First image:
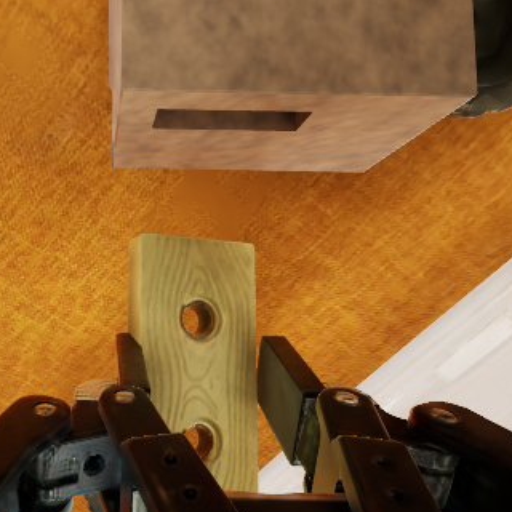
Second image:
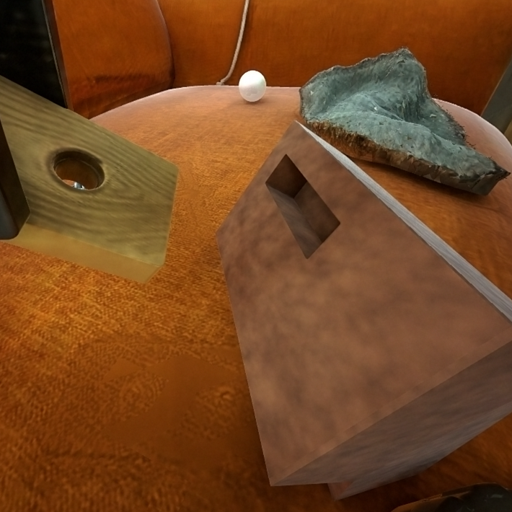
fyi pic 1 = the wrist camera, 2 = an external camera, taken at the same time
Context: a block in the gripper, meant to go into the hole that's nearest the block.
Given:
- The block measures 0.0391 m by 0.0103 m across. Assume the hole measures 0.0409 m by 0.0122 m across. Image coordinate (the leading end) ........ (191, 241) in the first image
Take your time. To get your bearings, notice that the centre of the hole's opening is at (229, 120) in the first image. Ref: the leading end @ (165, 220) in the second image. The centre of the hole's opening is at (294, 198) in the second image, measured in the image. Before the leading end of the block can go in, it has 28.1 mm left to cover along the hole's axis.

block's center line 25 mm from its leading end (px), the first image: (192, 320)
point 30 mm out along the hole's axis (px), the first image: (229, 227)
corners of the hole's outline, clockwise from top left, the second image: (286, 153), (341, 223), (306, 260), (264, 182)
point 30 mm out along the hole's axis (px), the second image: (204, 149)
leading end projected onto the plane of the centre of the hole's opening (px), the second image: (242, 250)
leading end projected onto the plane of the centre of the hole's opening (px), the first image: (192, 155)

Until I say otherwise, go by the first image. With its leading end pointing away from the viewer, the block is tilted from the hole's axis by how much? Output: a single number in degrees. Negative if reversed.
1

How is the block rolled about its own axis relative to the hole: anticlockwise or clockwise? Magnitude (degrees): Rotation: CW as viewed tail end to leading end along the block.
17 degrees clockwise

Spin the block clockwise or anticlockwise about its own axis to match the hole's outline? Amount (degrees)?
17 degrees anticlockwise

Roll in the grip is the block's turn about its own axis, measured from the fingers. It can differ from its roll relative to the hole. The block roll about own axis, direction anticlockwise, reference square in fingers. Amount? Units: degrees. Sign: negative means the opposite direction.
-18

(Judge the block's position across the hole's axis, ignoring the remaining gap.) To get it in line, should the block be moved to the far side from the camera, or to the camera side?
To the camera side, 24.0 mm.

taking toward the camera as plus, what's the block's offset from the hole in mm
-24.0 mm
